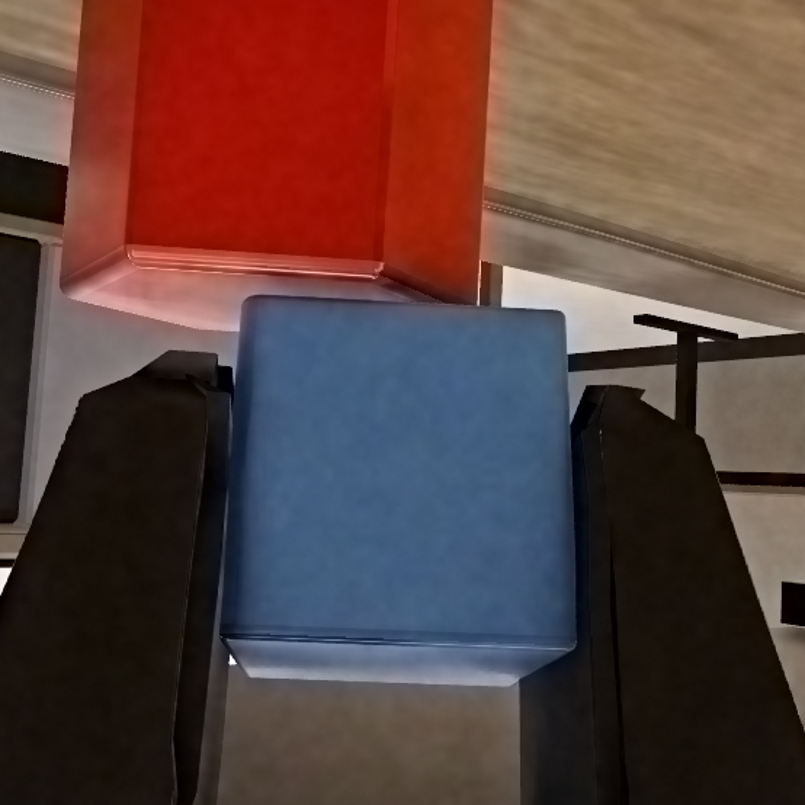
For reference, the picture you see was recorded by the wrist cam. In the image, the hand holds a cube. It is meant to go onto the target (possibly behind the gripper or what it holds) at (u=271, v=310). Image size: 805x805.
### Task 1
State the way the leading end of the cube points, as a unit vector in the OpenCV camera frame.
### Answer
[0.03, -0.93, 0.36]

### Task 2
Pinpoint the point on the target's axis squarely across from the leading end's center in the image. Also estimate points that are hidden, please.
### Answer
(267, 360)

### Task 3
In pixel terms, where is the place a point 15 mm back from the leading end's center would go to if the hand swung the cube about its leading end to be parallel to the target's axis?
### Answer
(386, 518)

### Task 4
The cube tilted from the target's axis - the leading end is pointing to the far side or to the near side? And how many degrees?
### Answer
far side, 15.8°

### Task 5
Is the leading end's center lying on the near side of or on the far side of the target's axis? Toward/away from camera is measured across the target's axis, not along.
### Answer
near side

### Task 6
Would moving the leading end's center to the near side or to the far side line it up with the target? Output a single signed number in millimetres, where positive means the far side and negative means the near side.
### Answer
3.0

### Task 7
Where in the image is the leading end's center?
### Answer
(394, 365)

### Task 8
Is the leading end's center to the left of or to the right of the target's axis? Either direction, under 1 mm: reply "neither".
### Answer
right

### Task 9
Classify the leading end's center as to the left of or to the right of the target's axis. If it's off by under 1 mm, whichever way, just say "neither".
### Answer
right

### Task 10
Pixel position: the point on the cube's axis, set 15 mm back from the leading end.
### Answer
(389, 513)

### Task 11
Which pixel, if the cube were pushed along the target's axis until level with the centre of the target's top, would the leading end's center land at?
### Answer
(397, 313)

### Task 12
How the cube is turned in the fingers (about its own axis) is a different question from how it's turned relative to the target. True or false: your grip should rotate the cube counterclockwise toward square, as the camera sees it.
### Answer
False

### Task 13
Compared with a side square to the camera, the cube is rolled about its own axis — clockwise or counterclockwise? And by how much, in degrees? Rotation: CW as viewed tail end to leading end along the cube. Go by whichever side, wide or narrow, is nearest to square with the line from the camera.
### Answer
clockwise, 2.5°
